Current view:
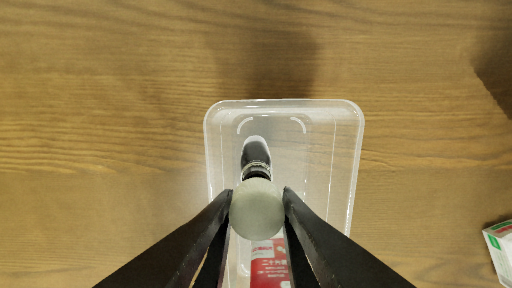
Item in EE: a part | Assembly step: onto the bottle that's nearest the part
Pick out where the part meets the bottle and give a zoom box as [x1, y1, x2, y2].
[210, 150, 310, 250]
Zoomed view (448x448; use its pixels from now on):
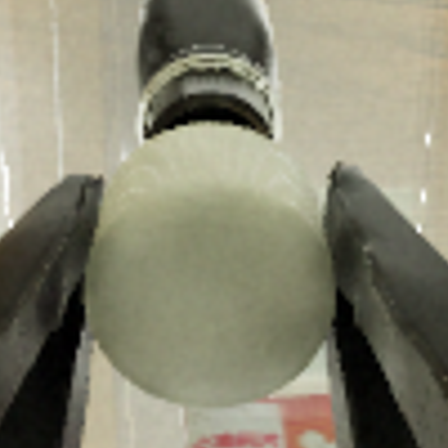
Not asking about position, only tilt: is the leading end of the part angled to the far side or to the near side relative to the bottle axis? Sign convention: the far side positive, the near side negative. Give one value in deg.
2
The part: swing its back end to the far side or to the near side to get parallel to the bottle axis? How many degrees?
Far side, 2 deg
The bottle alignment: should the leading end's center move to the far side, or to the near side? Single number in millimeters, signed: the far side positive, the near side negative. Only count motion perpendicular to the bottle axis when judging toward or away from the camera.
7
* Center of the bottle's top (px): (209, 154)
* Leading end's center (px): (210, 226)
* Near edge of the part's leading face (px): (208, 122)
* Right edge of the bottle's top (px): (276, 153)
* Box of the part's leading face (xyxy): [100, 122, 320, 323]
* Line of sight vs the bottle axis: 27 deg
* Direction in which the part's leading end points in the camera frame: [0.01, -0.19, 0.98]
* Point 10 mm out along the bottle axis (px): (210, 182)
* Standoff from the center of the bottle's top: 33 mm
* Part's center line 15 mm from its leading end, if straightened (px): (211, 302)
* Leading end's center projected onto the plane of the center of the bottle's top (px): (208, 121)
